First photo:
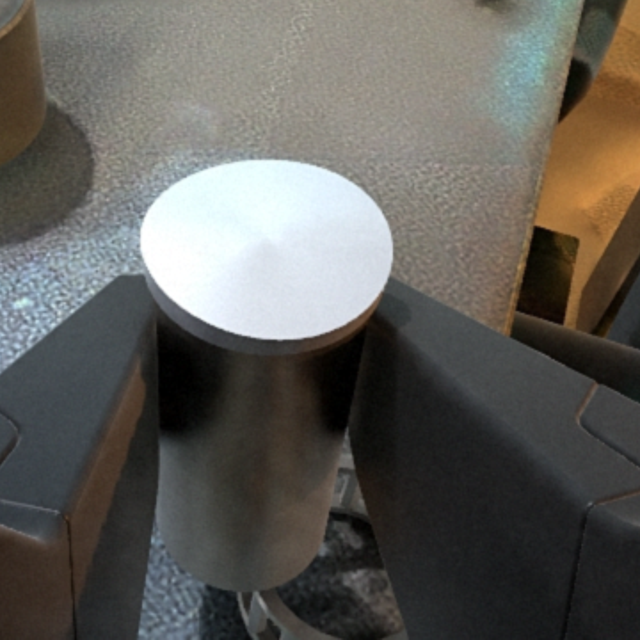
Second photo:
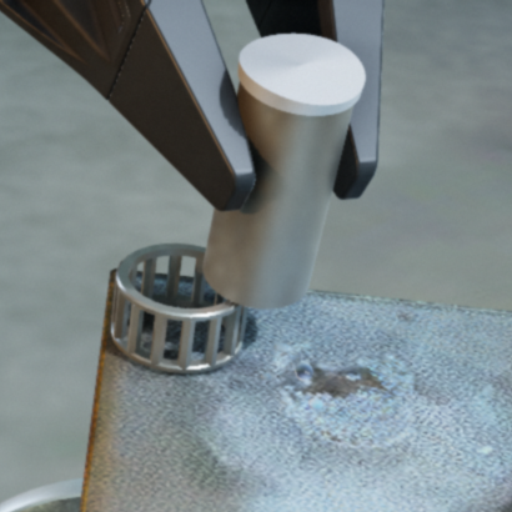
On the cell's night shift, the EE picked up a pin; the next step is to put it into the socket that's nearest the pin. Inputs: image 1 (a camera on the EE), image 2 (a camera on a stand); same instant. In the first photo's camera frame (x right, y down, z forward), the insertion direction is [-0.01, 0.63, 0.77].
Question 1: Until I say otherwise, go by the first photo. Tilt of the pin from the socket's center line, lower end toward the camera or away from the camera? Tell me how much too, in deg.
Toward, 6°

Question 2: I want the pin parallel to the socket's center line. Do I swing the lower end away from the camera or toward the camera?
Away

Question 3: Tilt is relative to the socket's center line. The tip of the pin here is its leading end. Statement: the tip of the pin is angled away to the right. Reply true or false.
true

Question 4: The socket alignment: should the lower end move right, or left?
Right
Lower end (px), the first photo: (240, 513)
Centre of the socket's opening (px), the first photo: (350, 549)
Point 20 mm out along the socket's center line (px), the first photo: (379, 473)
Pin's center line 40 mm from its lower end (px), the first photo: (261, 282)
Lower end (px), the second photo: (255, 276)
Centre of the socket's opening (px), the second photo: (183, 278)
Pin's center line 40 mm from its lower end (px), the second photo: (296, 94)
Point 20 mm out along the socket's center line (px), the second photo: (194, 183)
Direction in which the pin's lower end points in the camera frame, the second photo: [-0.13, 0.75, 0.65]
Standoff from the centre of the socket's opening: 1.1 mm
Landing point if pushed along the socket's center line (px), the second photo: (254, 282)
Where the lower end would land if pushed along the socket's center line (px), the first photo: (239, 517)

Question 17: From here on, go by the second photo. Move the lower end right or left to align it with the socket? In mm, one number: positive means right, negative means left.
-13.0

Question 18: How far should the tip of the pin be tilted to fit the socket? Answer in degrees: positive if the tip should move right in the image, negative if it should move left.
+3°

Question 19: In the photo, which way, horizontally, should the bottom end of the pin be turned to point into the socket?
Right
